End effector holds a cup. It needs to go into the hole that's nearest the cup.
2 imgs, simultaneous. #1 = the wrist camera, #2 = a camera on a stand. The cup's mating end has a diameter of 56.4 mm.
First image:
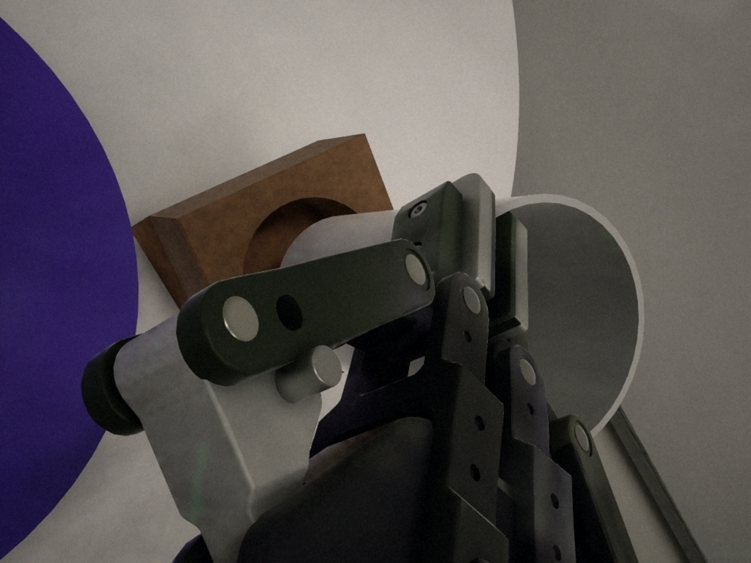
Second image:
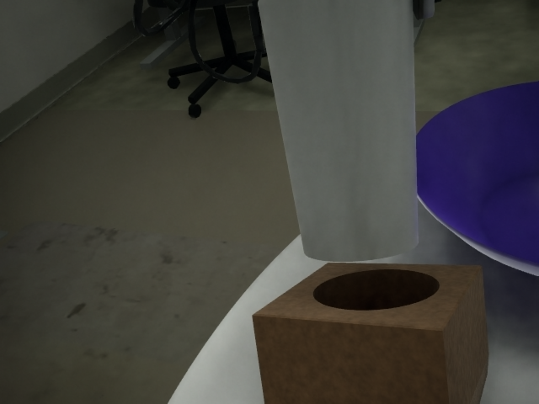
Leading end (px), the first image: x=344, y=287
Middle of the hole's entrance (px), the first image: x=315, y=272
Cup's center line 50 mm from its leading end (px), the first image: x=412, y=302
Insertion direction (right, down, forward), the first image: [-0.46, -0.09, 0.88]
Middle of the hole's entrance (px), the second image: x=374, y=287
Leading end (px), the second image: x=360, y=246
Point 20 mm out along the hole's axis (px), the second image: x=370, y=245
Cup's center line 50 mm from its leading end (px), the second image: x=348, y=137
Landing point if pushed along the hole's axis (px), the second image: x=364, y=288
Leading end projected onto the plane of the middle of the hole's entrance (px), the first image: x=321, y=281
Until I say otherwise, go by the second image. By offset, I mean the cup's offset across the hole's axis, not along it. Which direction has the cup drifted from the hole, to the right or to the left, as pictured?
It has drifted to the left.
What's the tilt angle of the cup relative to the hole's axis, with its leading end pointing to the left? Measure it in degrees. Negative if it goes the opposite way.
0
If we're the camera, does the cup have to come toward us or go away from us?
toward us
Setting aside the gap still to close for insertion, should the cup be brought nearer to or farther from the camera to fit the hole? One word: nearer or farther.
nearer
